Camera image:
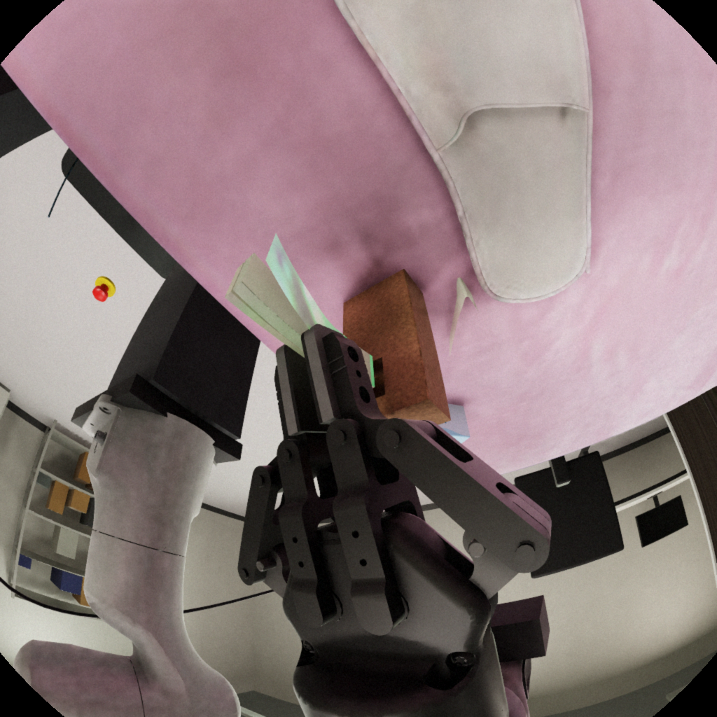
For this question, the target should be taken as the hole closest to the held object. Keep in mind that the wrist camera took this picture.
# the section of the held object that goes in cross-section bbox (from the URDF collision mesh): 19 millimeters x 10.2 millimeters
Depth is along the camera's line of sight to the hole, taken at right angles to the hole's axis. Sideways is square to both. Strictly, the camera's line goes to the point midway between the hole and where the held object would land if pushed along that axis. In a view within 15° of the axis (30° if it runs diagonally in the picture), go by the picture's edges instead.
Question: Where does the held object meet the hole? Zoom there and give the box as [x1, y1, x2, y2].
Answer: [280, 250, 460, 430]
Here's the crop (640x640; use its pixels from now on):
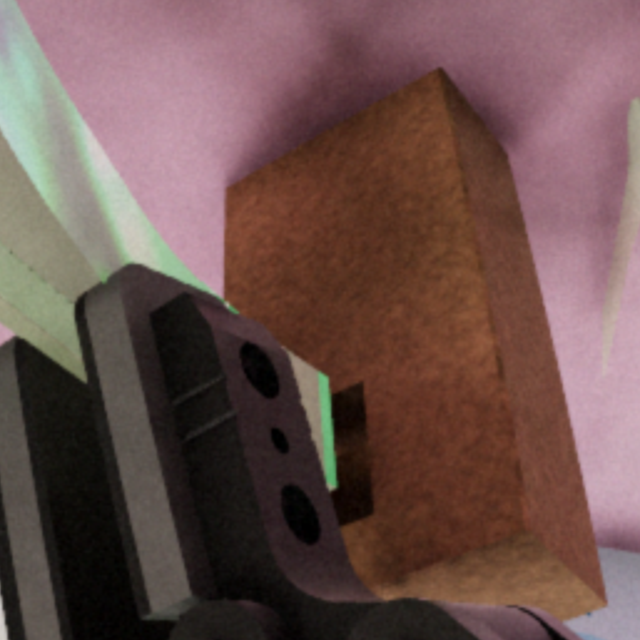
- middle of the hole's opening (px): [327, 462]
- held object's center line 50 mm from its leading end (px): [37, 228]
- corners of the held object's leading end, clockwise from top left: [273, 405], [328, 377], [337, 488], [278, 515]
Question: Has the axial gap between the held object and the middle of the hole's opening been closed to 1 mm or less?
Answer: no
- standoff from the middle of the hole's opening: 2.8 mm
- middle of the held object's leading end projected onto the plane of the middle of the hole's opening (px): [315, 454]
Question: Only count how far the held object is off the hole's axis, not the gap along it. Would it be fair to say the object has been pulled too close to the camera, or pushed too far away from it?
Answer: pushed
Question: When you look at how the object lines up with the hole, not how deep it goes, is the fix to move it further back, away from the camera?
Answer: No
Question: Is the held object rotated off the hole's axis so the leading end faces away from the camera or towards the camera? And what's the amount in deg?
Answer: towards, 1°
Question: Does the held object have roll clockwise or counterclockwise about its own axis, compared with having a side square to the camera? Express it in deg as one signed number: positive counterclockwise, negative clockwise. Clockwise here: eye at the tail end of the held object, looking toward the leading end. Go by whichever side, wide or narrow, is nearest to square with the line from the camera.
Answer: -36
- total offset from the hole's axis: 2.8 mm
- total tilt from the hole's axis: 1°
